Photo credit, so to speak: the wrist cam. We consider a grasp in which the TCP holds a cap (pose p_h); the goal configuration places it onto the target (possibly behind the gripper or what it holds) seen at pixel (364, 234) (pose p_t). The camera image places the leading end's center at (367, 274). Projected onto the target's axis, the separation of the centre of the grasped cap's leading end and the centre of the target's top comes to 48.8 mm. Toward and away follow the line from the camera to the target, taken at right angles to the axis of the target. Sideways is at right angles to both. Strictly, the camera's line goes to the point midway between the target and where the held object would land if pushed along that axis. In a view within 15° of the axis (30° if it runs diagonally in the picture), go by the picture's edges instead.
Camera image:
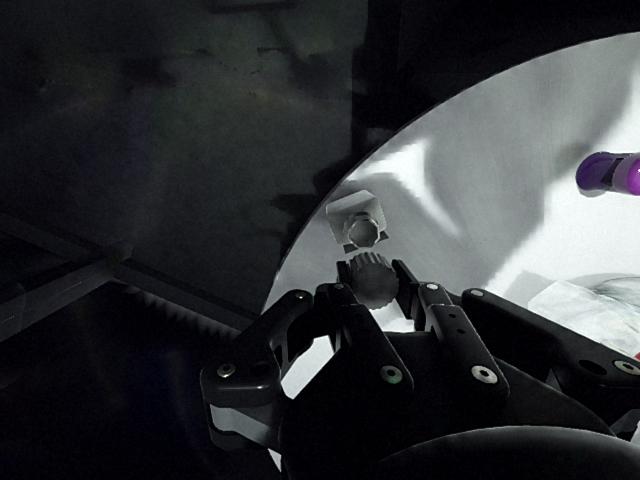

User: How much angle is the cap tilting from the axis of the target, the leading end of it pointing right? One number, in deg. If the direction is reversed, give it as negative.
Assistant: -1

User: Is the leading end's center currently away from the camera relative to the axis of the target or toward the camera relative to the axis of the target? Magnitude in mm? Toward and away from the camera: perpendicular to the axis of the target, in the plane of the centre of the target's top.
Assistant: Away, 9.9 mm

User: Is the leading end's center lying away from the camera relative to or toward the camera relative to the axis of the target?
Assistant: Away

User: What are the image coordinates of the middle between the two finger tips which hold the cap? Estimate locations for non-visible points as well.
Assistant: (367, 272)

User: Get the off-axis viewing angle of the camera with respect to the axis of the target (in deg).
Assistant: 19°

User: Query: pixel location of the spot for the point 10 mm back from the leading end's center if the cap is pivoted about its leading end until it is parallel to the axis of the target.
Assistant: (370, 281)

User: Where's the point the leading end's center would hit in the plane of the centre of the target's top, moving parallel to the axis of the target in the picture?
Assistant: (357, 249)
